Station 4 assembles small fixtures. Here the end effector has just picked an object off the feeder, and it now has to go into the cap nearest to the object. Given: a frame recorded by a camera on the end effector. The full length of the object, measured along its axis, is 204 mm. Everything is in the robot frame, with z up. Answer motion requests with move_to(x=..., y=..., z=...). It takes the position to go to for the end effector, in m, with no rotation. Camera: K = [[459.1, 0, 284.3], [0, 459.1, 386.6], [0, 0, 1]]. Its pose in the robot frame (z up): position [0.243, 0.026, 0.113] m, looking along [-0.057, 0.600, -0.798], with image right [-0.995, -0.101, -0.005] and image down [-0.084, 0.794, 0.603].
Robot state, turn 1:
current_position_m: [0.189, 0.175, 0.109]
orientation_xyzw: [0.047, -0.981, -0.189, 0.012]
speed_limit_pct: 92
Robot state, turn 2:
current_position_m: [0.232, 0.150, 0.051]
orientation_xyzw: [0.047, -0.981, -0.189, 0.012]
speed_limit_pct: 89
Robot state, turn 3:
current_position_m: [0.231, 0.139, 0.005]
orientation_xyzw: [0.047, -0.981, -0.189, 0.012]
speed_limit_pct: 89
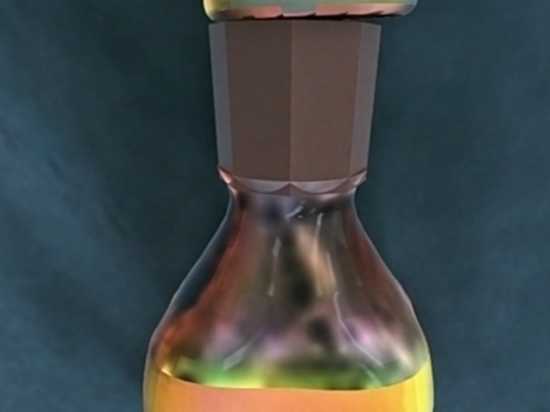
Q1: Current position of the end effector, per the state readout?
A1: [0.231, 0.139, 0.005]
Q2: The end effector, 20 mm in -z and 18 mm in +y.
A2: move_to(x=0.231, y=0.157, z=-0.015)
